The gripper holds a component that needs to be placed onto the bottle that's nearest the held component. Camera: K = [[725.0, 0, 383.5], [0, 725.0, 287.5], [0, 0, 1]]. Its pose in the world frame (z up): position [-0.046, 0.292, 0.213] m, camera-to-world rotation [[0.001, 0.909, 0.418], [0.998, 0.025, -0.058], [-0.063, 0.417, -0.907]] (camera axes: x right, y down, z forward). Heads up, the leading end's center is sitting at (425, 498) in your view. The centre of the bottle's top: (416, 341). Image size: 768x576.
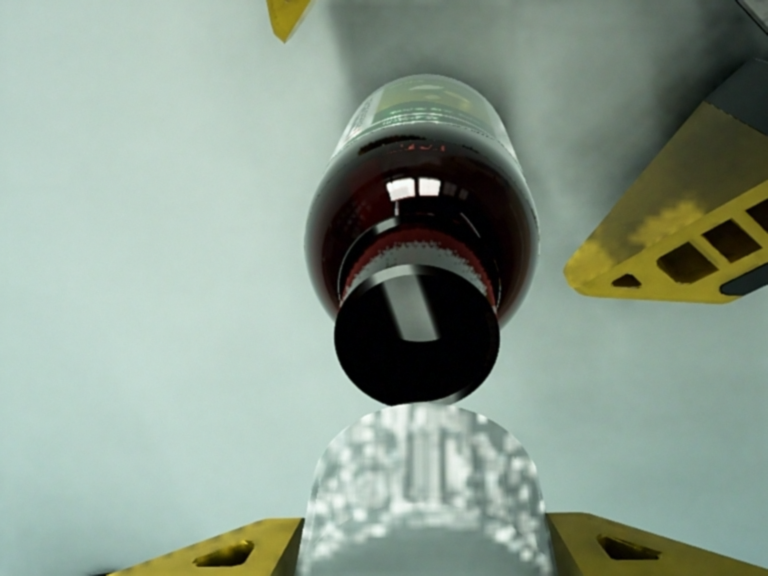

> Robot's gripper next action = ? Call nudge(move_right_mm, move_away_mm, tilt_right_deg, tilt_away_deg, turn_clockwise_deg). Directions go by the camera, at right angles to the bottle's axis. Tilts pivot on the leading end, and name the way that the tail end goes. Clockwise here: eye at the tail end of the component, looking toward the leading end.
nudge(-2.0, -10.4, -1, 0, 0)
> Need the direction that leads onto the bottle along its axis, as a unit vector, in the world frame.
[0.00, 0.00, -1.00]
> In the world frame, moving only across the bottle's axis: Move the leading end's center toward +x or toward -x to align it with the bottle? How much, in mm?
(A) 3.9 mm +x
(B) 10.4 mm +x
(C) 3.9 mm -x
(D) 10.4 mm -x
D
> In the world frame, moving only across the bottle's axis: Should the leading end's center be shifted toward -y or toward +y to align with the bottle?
-y
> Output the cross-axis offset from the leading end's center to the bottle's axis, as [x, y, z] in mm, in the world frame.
[-10.4, -1.9, 0.0]
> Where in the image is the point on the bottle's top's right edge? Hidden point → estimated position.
(501, 343)
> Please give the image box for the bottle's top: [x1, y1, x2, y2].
[333, 264, 500, 410]
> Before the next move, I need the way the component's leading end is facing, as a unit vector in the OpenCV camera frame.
[0.05, -0.41, 0.91]
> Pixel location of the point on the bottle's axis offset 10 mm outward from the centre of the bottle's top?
(414, 375)
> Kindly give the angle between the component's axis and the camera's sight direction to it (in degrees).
40
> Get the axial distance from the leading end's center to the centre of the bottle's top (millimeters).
23.5
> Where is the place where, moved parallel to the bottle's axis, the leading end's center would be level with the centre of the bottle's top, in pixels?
(427, 398)
